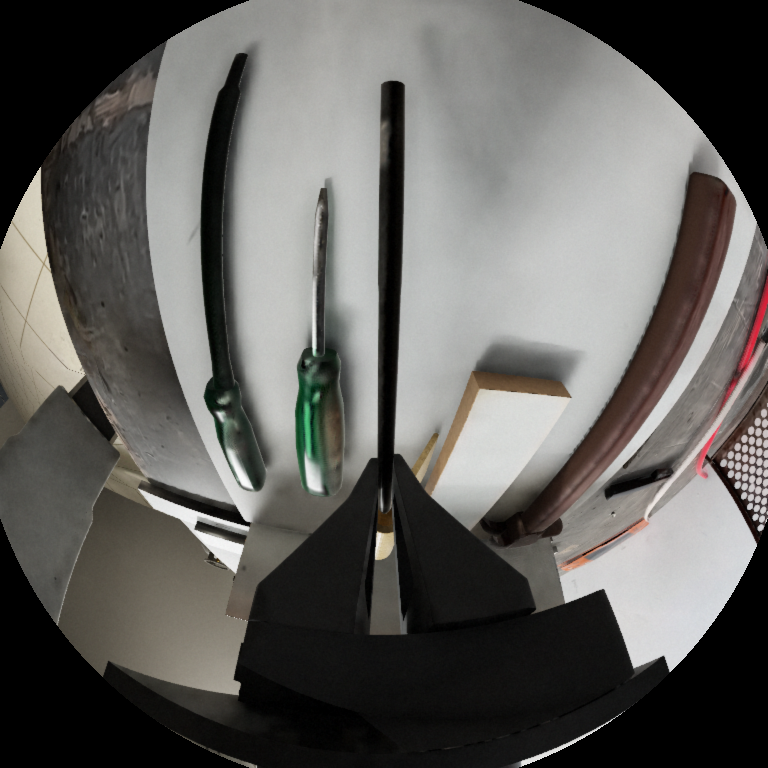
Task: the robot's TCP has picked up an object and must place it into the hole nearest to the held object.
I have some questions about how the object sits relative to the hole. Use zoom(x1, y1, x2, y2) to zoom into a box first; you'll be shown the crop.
zoom(350, 430, 450, 530)
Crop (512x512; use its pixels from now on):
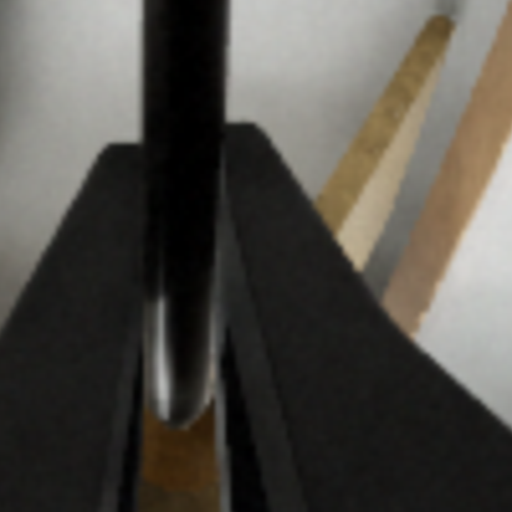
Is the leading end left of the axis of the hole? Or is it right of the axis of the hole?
Left
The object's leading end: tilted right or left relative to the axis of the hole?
Right
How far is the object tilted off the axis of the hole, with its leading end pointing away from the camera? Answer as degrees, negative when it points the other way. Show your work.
If it were straight, the object would be seen about 27° from end-on
It's seen about 36° from end-on
Its tail end leans 36 - 27 = 9° away from the camera, so its leading end points toward the camera
Answer: -9
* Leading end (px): (175, 423)
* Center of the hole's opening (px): (180, 445)
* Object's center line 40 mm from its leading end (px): (183, 112)
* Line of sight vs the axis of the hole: 26°
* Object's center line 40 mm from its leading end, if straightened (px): (229, 182)
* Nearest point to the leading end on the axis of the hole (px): (182, 437)
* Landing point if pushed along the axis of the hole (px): (173, 431)
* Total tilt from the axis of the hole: 11°
